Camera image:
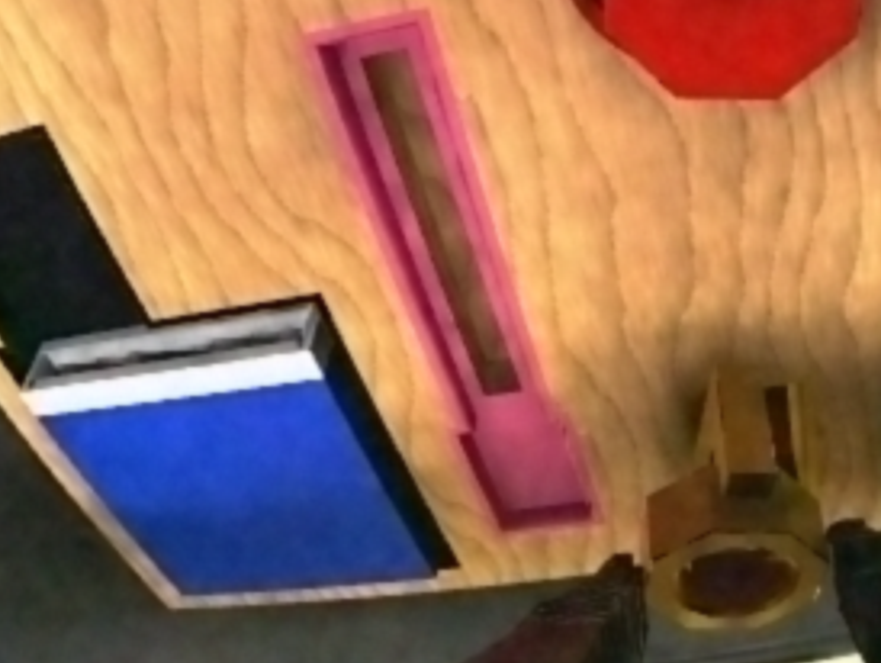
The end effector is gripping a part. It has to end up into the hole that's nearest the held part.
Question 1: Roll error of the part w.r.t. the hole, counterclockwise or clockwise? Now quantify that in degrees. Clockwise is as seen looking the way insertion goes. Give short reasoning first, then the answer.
Across its leading end, its midline runs from (697, 439) to (739, 441)
Matched to the hole, that would run from (697, 443) to (739, 437)
So it's rolled about 15° clockwise
Final answer: clockwise, 15 deg
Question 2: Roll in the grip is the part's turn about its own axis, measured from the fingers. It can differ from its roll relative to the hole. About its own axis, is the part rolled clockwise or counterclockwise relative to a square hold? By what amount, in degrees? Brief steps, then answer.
Across its leading end, its midline runs from (697, 439) to (739, 441)
Square in the fingers, that would run from (697, 442) to (739, 438)
So it's rolled about 12° clockwise
Final answer: clockwise, 12 deg
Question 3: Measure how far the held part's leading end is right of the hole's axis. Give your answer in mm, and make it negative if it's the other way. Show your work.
Leading end at (718, 440), hole at (778, 464)
Gap along the axis ≈ 1.0 mm
Pushed straight in, it lands at (717, 436)
Its miss has a component of 55.1 px left
Scale that way ≈ 5.99 px/mm
Offset = 55.1 / 5.99 = 9.2 mm
Final answer: -9.2
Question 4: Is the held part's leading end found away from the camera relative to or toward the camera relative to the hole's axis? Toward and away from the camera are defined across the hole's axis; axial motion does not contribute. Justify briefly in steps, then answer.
Leading end at (718, 440), hole at (778, 464)
Gap along the axis ≈ 1.0 mm
Pushed straight in, it lands at (717, 436)
Its miss has a component of 37.7 px toward the camera
Scale that way ≈ 3.75 px/mm
Offset = 37.7 / 3.75 = 10.1 mm
Final answer: toward
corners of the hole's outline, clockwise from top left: (740, 393), (800, 383), (810, 523), (759, 531)
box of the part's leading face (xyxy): [682, 360, 759, 508]
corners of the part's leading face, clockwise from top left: (714, 360), (759, 362), (722, 508), (682, 507)
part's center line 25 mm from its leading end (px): (733, 567)
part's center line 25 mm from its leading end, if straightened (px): (736, 568)
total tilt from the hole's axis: 1 deg
